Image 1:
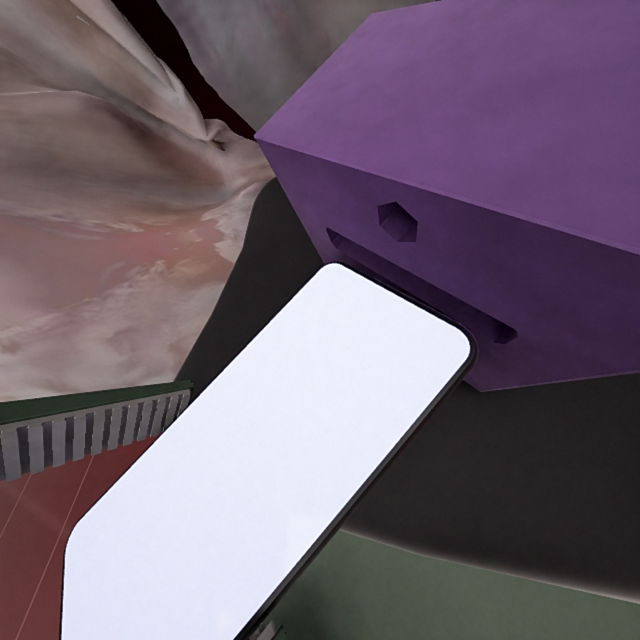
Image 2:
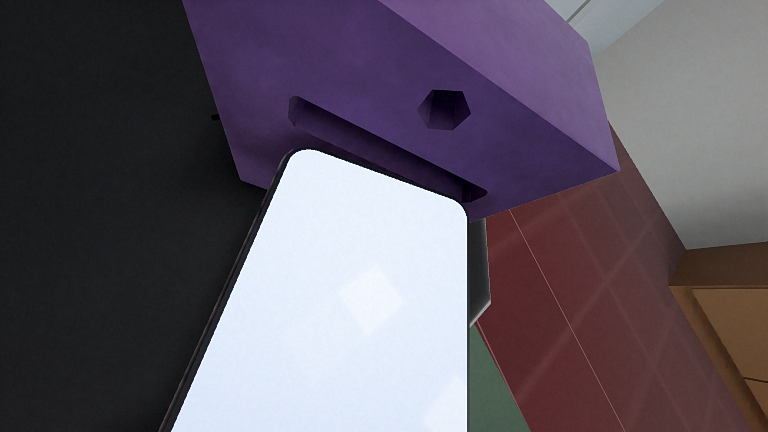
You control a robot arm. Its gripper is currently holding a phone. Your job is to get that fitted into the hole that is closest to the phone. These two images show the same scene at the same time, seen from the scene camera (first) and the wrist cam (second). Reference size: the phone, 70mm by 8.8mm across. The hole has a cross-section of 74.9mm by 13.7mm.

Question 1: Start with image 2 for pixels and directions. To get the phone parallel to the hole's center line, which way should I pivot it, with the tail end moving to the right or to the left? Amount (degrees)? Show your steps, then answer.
Leading end at [387, 176]
50 mm back along its center line: [360, 321]
If it were straight, that would be at [353, 320]
The difference has a component of 6.9 px to the right
At about 3.51 px/mm, that's 6.9 / 3.51 = 2.0 mm
Its tail end leans asin(2.0 / 50) = 2° that way, so its leading end points to the left
Answer: Left, 2 degrees
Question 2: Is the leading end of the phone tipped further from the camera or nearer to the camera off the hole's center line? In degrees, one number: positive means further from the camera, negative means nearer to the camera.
2
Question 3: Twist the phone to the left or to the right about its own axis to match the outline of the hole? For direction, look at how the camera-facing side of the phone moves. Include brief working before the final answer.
Across its leading end, its midline runs from [306, 147] to [455, 201]
Matched to the hole, that would run from [306, 142] to [451, 203]
So it's rolled about 5° to the left
Answer: Right
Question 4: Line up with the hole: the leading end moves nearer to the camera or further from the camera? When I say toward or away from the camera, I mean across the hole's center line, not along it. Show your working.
Image 2: leading end at [387, 176], hole at [397, 160]
Image 1: leading end at [393, 291], hole at [397, 276]
Let g be the gap along the axis, d the offset away from image 2's camera, and s the offset to the right in image 2
s ≈ -2.2 mm
In image 2 it looks 6.4 mm out along the axis: 0.8 g + 0.6 d + 0.01 s = 6.4
In image 1 it looks 2.9 mm across the axis (right is positive): 0.65 d + 0.76 s = 2.9
Solving: g = 2.8 mm, d = 7.0 mm
Answer: Nearer
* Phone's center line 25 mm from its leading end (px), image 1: [351, 337]
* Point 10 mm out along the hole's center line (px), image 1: [379, 296]
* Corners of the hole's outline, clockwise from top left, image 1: [324, 225], [523, 333], [500, 346], [333, 246]
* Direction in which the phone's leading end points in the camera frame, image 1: [0.68, -0.73, 0.08]
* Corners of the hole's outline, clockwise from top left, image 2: [289, 91], [491, 192], [465, 204], [287, 123]
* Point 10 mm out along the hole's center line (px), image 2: [391, 184]
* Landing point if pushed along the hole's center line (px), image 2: [388, 170]
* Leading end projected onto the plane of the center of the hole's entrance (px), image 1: [398, 286]
